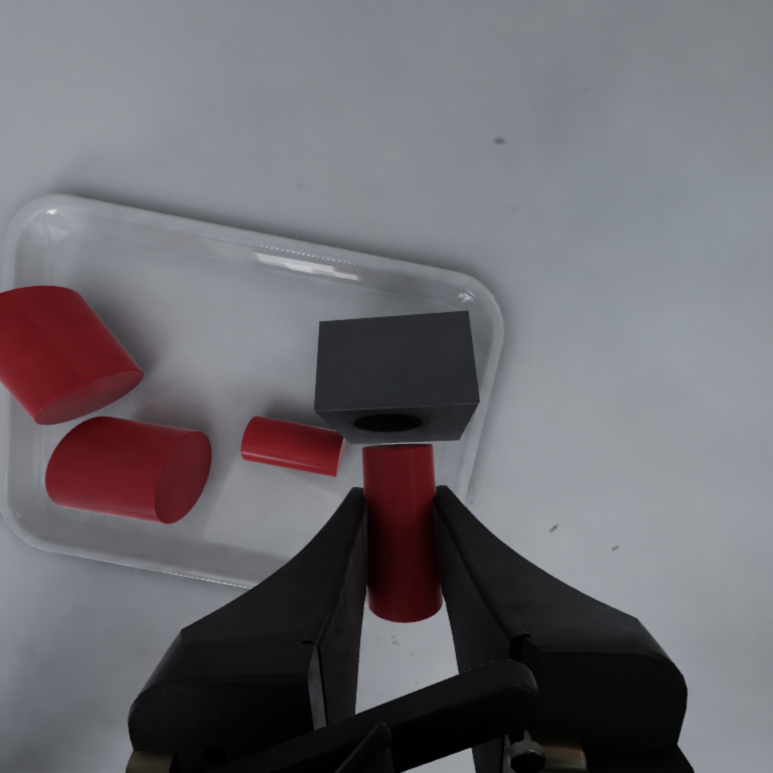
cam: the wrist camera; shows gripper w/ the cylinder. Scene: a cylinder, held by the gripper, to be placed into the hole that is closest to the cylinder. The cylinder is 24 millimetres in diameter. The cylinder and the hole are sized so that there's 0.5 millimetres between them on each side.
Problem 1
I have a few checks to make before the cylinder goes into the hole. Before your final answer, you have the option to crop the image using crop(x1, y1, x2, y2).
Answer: crop(210, 310, 600, 700)
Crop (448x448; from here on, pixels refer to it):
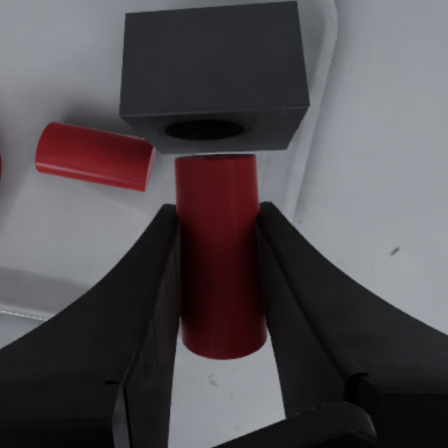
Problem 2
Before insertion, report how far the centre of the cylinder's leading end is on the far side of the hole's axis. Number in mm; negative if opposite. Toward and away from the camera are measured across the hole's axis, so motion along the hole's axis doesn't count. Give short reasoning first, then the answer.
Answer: Leading end at (215, 156), hole at (204, 131)
Gap along the axis ≈ 8.4 mm
Pushed straight in, it lands at (214, 128)
Its miss has a component of 2.4 px toward the camera
Scale that way ≈ 0.82 px/mm
Offset = 2.4 / 0.82 = 2.9 mm
Answer: -2.9
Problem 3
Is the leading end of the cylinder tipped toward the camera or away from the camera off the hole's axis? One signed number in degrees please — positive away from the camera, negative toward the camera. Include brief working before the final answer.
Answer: If it were straight, the cylinder would be seen about 80° from end-on
It's seen about 94° from end-on
Its tail end leans 94 - 80 = 14° away from the camera, so its leading end points toward the camera
Answer: -14
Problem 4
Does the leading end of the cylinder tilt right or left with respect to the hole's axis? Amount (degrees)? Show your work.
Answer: Leading end at (215, 156)
30 mm back along its center line: (220, 263)
If it were straight, that would be at (218, 269)
The difference has a component of 2.6 px right
At about 3.64 px/mm, that's 2.6 / 3.64 = 0.7 mm
Its tail end leans asin(0.7 / 30) = 1° that way, so its leading end points left
Answer: 1° left
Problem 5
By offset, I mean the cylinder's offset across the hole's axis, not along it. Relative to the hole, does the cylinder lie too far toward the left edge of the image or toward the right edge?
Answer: It lies too far toward the right edge.
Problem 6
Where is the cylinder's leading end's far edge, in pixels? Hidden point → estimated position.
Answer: (214, 153)
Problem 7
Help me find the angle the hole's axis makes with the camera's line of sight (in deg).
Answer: 76
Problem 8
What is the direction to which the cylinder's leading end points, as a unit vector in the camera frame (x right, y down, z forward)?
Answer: [-0.05, -0.99, 0.12]
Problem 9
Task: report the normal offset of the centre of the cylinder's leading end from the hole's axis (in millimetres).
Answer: 4.2
